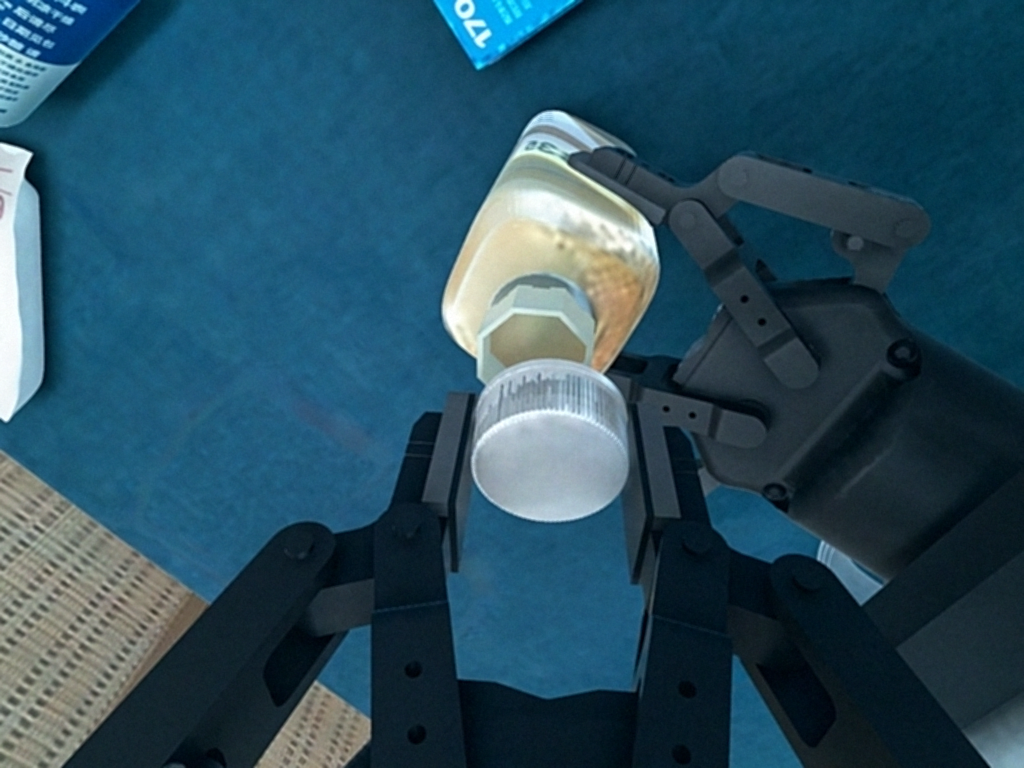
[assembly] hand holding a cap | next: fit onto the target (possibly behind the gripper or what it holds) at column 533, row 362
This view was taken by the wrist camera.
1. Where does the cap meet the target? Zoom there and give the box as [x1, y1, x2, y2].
[430, 300, 730, 600]
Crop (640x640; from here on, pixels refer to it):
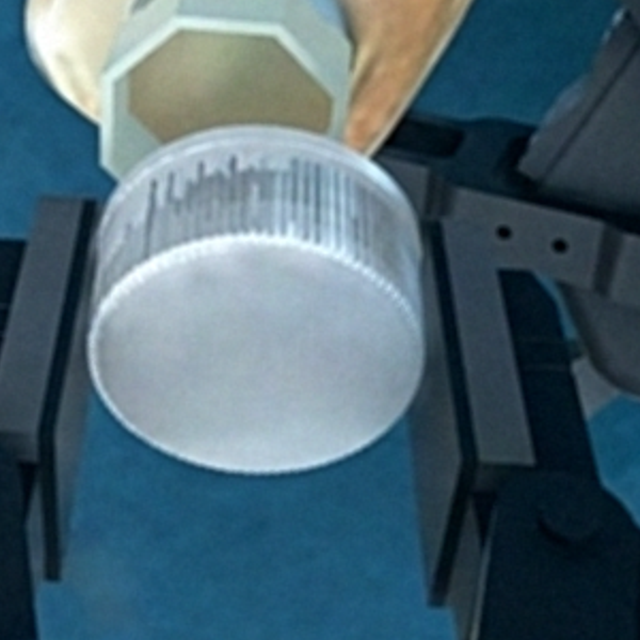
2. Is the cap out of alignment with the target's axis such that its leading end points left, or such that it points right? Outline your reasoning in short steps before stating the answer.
Leading end at (257, 254)
10 mm back along its center line: (255, 315)
If it were straight, that would be at (250, 306)
The difference has a component of 6.7 px right
At about 9.25 px/mm, that's 6.7 / 9.25 = 0.7 mm
Its tail end leans asin(0.7 / 10) = 4° that way, so its leading end points left
Final answer: Left
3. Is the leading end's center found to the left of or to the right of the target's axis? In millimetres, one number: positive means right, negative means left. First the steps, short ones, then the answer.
Leading end at (257, 254), target at (219, 132)
Gap along the axis ≈ 12.0 mm
Pushed straight on, it lands at (265, 198)
Its miss has a component of 56.1 px right
Scale that way ≈ 8.34 px/mm
Offset = 56.1 / 8.34 = 6.7 mm
Final answer: 6.7
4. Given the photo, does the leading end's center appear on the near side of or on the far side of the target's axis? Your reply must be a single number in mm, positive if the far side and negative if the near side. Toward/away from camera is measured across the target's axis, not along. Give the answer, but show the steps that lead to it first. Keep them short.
Leading end at (257, 254), target at (219, 132)
Gap along the axis ≈ 12.0 mm
Pushed straight on, it lands at (265, 198)
Its miss has a component of 57.8 px to the far side
Scale that way ≈ 7.13 px/mm
Offset = 57.8 / 7.13 = 8.1 mm
Final answer: 8.1
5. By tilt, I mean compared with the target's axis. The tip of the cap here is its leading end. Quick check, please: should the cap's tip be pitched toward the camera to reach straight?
No
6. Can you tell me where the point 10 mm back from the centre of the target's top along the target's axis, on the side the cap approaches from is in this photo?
(210, 175)
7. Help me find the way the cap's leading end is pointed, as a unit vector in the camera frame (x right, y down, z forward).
[0.07, -0.62, 0.78]
